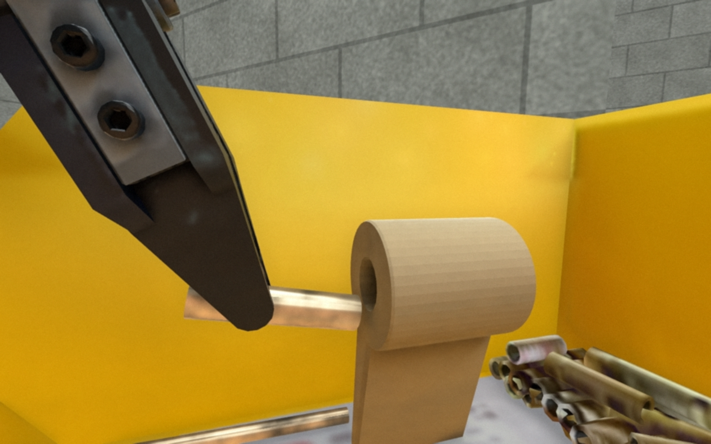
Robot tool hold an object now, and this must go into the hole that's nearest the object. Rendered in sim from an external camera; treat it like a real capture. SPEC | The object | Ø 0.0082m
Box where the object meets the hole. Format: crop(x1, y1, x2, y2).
crop(230, 200, 420, 390)
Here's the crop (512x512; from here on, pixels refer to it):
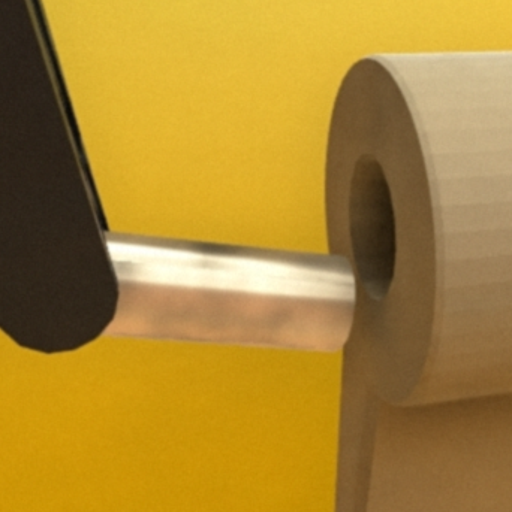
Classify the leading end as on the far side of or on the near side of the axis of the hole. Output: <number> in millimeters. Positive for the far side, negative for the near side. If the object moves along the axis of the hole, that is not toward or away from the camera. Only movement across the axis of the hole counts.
2.4
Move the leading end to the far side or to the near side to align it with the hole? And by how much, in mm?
2.4 mm to the near side
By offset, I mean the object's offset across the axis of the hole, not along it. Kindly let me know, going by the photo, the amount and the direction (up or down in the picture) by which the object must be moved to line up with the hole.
Up, 6.5 mm
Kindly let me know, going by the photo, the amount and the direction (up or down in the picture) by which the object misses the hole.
Down, 6.5 mm
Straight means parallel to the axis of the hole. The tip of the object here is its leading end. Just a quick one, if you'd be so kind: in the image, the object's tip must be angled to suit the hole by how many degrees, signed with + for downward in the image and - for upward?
-10°
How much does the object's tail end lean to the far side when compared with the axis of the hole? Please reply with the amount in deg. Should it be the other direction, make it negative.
-5
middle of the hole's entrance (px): x=370, y=225
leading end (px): x=338, y=303
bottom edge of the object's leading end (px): x=334, y=352
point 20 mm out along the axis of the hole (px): x=143, y=243
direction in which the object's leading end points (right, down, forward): [0.93, 0.17, 0.31]
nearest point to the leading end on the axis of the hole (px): x=339, y=228
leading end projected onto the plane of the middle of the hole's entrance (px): x=369, y=299
